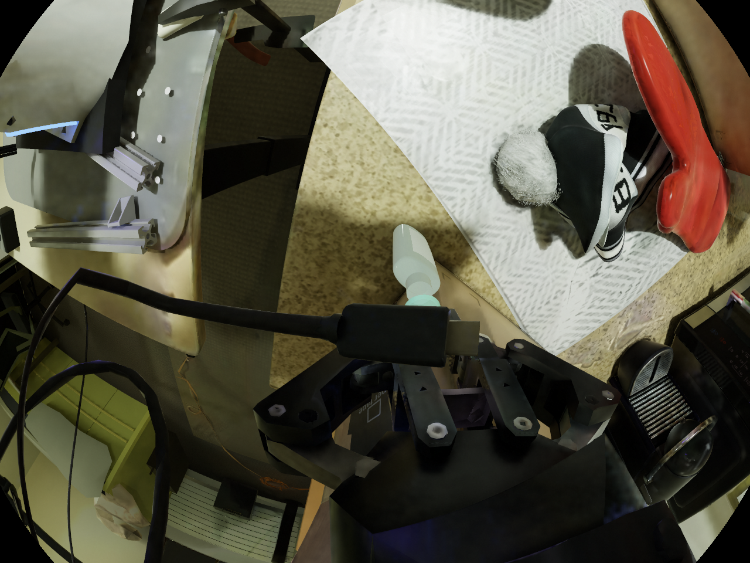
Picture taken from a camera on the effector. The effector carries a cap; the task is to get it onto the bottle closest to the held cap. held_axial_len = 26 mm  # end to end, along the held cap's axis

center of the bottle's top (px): (419, 293)
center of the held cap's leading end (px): (422, 308)
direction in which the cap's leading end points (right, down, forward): [0.01, -0.61, 0.80]
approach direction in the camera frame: [0.05, -0.48, 0.88]
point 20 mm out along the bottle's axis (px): (422, 310)
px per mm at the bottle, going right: 1.5
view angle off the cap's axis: 43 degrees
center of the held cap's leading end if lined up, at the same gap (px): (422, 308)

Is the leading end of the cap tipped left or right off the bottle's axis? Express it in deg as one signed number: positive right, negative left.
-1

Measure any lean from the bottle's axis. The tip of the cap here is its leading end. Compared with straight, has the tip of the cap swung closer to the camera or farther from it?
closer

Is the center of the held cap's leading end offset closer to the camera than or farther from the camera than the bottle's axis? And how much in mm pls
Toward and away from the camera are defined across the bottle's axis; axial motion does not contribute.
farther, 0.2 mm
